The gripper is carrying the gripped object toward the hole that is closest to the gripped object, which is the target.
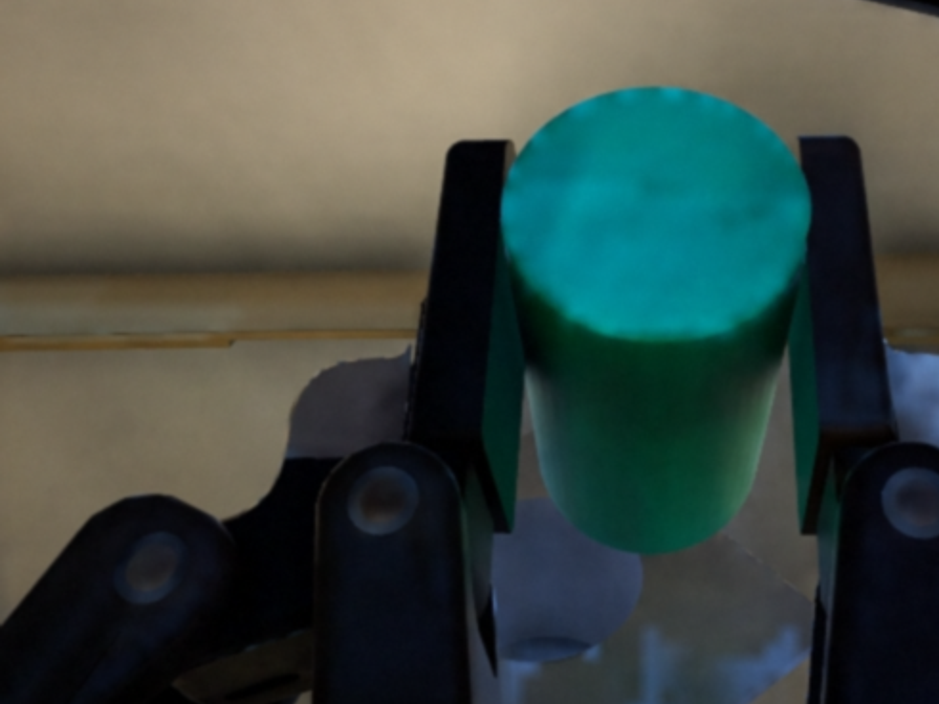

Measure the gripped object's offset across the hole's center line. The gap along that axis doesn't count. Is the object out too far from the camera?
Yes

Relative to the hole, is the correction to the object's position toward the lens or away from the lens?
Toward the lens

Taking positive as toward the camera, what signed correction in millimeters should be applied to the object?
+1.7 mm

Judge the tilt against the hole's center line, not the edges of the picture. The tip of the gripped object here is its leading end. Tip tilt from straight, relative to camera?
26° away from the camera.

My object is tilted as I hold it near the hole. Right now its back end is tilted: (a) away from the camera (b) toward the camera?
b

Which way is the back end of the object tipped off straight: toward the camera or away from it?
The back end is tipped toward the camera.

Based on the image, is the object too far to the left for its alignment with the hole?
No
